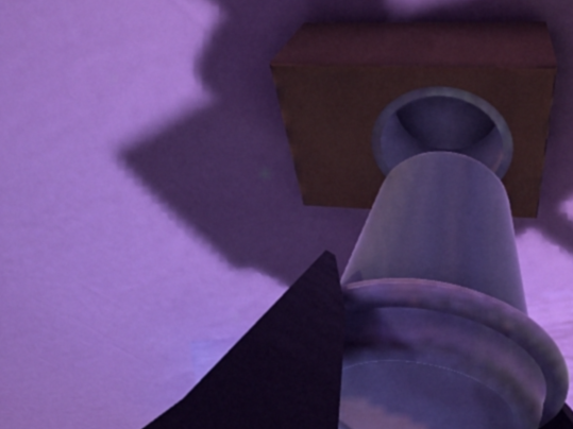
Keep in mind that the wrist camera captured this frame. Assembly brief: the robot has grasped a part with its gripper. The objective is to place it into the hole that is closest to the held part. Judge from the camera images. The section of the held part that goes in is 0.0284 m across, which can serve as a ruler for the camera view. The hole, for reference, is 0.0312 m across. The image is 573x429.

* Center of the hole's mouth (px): [440, 149]
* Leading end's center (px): [444, 197]
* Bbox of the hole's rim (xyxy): [381, 95, 502, 195]
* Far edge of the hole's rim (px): [435, 194]
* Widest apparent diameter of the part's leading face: 125 px
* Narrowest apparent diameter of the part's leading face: 92 px
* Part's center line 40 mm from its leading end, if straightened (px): [420, 400]
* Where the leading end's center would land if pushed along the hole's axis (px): [453, 121]
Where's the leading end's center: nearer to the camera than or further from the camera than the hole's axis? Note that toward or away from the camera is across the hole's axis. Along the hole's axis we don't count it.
Nearer
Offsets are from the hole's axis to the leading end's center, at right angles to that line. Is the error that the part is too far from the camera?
No
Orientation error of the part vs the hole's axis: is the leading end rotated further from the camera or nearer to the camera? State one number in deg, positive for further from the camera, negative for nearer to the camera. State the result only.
-1
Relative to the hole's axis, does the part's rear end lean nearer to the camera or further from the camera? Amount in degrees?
Further, 1°
